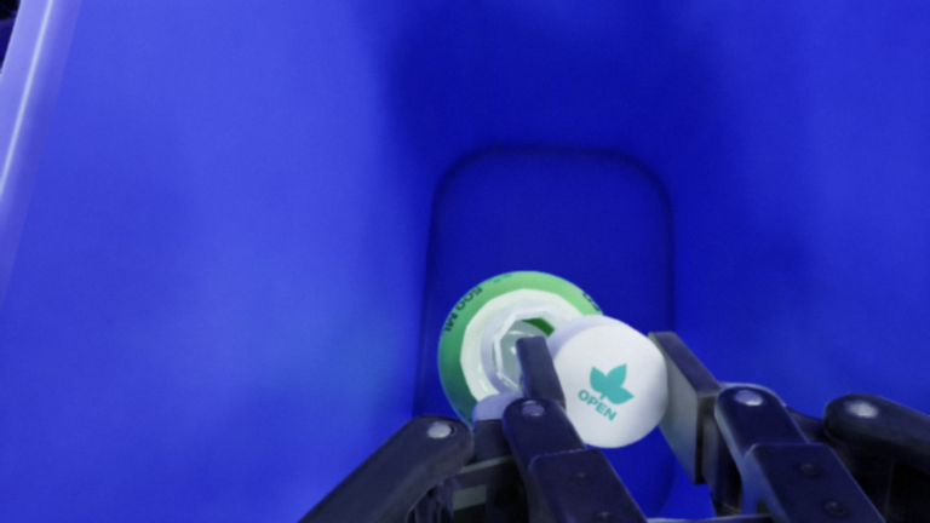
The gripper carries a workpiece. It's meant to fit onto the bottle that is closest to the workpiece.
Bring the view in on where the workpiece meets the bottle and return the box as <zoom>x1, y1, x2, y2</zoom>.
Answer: <zoom>490, 193, 820, 523</zoom>
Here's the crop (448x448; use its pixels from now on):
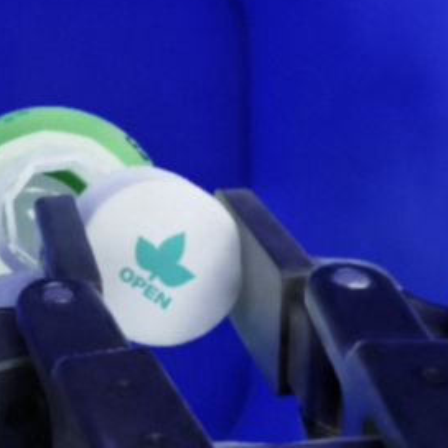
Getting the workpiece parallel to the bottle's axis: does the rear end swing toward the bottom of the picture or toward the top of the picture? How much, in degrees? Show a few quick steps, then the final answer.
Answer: Leading end at (138, 240)
20 mm back along its center line: (160, 262)
If it were straight, that would be at (156, 238)
The difference has a component of 24.1 px toward the bottom of the picture
At about 5.79 px/mm, that's 24.1 / 5.79 = 4.2 mm
Its rear end leans asin(4.2 / 20) = 12° that way, so its leading end points toward the top of the picture
Answer: 12° up
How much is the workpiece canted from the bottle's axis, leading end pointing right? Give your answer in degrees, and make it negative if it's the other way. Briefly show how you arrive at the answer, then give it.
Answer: Leading end at (138, 240)
20 mm back along its center line: (160, 262)
If it were straight, that would be at (156, 238)
The difference has a component of 3.5 px right
At about 5.76 px/mm, that's 3.5 / 5.76 = 0.6 mm
Its rear end leans asin(0.6 / 20) = 2° that way, so its leading end points left
Answer: -2
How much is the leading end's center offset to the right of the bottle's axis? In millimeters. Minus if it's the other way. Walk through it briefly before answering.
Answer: Leading end at (138, 240), bottle at (63, 211)
Gap along the axis ≈ 5.3 mm
Pushed straight on, it lands at (134, 241)
Its miss has a component of 70.8 px right
Scale that way ≈ 4.91 px/mm
Offset = 70.8 / 4.91 = 14.4 mm
Answer: +14.4
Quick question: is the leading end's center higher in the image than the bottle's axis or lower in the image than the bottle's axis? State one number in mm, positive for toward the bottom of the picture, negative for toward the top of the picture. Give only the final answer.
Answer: +6.1
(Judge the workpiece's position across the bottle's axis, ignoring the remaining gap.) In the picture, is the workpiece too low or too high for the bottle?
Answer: It's too low in the picture.
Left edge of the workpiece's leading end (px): (63, 241)
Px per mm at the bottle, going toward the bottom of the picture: 4.9
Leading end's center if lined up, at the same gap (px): (65, 210)
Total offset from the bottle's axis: 15.6 mm
